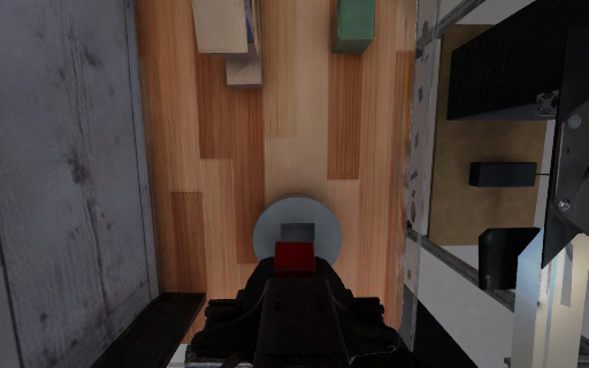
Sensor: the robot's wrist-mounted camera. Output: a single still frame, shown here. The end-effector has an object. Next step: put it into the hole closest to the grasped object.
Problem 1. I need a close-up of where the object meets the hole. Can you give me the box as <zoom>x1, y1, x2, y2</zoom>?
<zoom>220, 190, 340, 310</zoom>
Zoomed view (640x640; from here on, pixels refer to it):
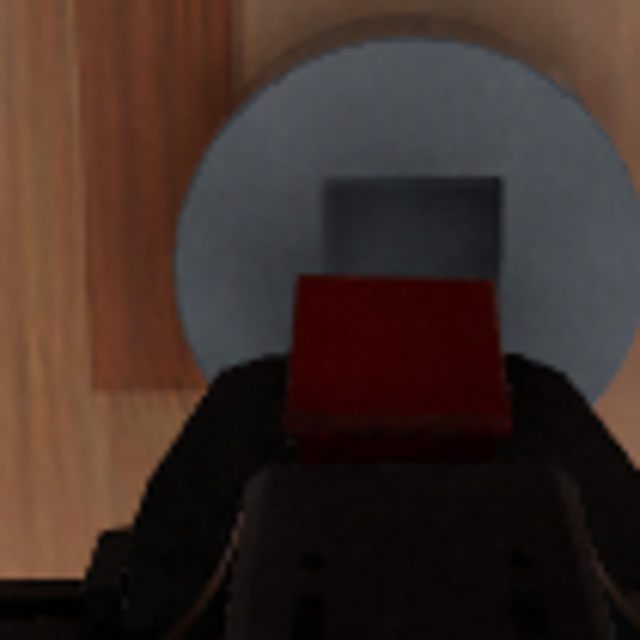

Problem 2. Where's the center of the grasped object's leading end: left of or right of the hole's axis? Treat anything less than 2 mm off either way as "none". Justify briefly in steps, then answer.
Leading end at [390, 351], hole at [411, 270]
Gap along the axis ≈ 27.7 mm
Pushed straight in, it lands at [387, 281]
Its miss has a component of 25.3 px left
Scale that way ≈ 5.9 px/mm
Offset = 25.3 / 5.9 = 4.3 mm
Answer: left

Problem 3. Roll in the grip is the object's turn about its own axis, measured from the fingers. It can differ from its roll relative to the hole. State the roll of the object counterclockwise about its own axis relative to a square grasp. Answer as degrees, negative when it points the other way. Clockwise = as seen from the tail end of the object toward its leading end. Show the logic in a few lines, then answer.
Across its leading end, its midline runs from [294, 349] to [485, 353]
Square in the fingers, that would run from [294, 351] to [485, 351]
So it's rolled about 2° clockwise
Answer: -2

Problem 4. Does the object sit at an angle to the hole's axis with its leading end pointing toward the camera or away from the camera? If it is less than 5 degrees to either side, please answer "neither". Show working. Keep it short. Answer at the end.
Leading end at [390, 351]
20 mm back along its center line: [391, 456]
If it were straight, that would be at [393, 415]
The difference has a component of 43.7 px away from the camera
At about 7.07 px/mm, that's 43.7 / 7.07 = 6.2 mm
Its tail end leans asin(6.2 / 20) = 18° that way, so its leading end points toward the camera
Answer: toward

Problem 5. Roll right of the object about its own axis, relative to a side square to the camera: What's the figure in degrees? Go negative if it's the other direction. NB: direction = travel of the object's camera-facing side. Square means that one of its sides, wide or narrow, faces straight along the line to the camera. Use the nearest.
3

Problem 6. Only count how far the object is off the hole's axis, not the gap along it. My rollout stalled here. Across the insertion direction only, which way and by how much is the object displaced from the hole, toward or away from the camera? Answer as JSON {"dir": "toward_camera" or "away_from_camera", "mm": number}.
{"dir": "away_from_camera", "mm": 1.6}

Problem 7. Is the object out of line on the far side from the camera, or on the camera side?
On the far side from the camera, 1.6 mm.
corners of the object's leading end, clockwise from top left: [295, 268], [493, 273], [478, 428], [294, 424]
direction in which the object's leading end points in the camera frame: [-0.01, -0.43, 0.90]
